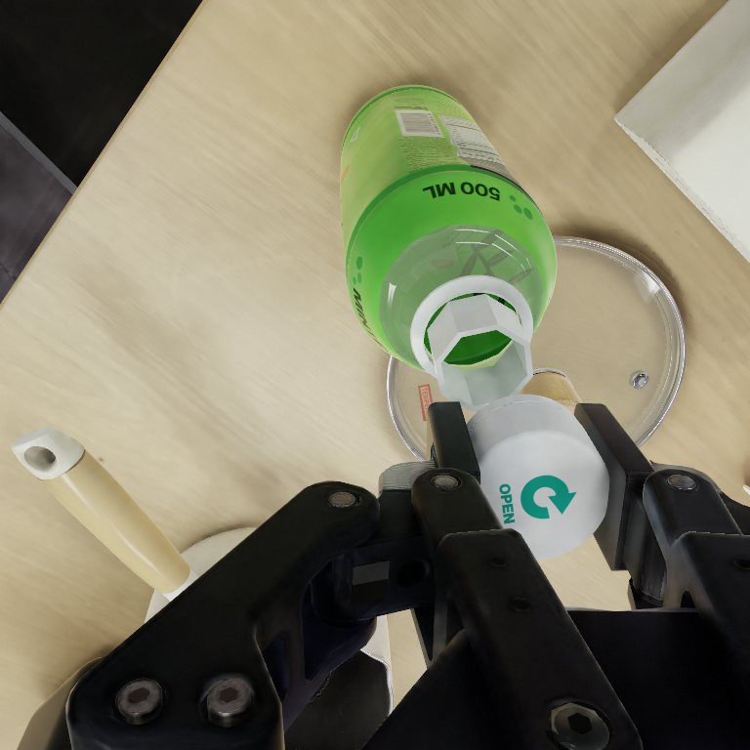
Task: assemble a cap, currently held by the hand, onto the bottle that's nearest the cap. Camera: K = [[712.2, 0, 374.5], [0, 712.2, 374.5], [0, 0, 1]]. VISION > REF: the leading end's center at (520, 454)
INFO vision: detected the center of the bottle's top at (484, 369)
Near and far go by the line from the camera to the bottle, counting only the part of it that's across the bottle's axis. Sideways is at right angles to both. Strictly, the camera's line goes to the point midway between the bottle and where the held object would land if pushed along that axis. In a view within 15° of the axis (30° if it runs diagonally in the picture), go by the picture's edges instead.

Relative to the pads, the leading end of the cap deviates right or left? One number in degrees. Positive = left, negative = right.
-0.1
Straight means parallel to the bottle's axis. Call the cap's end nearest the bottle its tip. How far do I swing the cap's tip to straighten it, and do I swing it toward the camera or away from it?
13.0°, toward the camera
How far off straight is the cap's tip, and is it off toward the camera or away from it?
13.0°, away from the camera
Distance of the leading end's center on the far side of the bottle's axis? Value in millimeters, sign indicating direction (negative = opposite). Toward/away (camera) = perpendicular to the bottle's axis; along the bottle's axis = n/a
12.8
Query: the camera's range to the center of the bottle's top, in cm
17.4 cm
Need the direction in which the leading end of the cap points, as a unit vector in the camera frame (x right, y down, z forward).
[0.01, -0.32, 0.95]
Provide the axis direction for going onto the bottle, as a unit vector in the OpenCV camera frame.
[-0.05, -0.52, 0.85]
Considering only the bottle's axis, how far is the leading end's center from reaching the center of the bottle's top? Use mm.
18.8 mm
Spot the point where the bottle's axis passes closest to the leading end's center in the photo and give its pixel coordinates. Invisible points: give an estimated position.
(500, 413)
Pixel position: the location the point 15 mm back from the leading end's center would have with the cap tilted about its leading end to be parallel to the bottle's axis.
(536, 498)
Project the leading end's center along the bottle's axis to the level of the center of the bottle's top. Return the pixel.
(503, 408)
